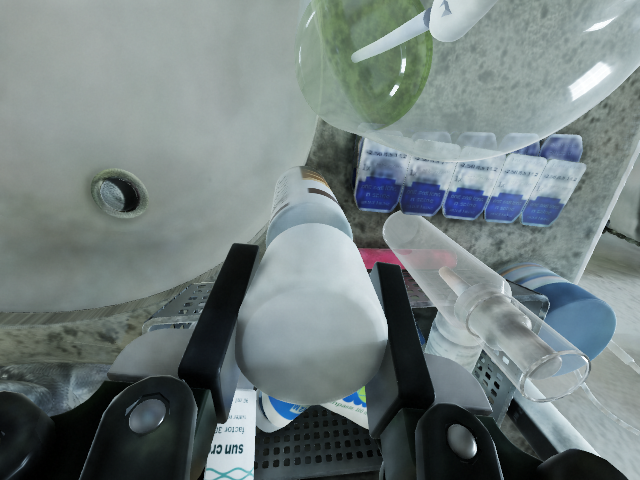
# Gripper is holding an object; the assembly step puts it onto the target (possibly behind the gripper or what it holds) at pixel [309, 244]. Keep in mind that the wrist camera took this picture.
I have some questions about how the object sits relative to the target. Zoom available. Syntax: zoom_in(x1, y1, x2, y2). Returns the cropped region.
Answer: zoom_in(170, 130, 490, 450)
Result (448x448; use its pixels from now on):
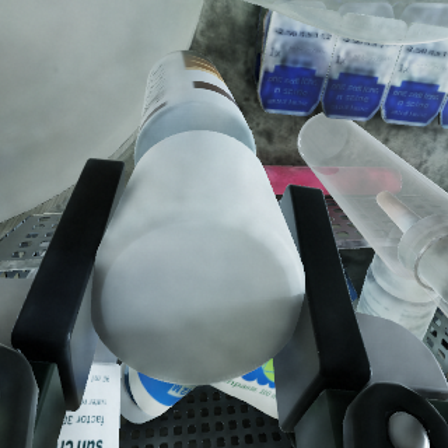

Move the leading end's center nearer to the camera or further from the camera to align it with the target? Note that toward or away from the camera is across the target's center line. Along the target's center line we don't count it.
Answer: Nearer

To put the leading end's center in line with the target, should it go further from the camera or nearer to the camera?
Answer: Nearer

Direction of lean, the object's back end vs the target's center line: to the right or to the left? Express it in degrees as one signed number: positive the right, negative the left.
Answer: -4

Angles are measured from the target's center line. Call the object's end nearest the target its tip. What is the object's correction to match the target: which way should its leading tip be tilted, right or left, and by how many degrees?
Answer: Left, 4 degrees

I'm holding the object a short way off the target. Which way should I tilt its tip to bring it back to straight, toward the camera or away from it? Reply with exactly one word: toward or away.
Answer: toward

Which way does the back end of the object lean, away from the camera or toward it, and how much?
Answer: Toward the camera, 7 degrees.

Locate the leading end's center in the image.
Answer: [198, 197]

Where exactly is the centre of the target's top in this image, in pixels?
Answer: [195, 159]

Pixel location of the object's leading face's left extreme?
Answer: [129, 205]

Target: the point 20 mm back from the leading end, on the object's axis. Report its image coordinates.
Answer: [198, 238]

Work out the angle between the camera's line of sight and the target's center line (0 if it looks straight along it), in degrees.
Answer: 25

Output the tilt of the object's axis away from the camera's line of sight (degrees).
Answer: 24

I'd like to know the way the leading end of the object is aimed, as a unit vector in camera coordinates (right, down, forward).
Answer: [-0.02, -0.31, 0.95]

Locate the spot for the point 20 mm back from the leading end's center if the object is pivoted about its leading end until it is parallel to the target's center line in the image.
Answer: [205, 248]

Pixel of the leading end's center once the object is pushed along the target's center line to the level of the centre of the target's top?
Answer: [194, 166]
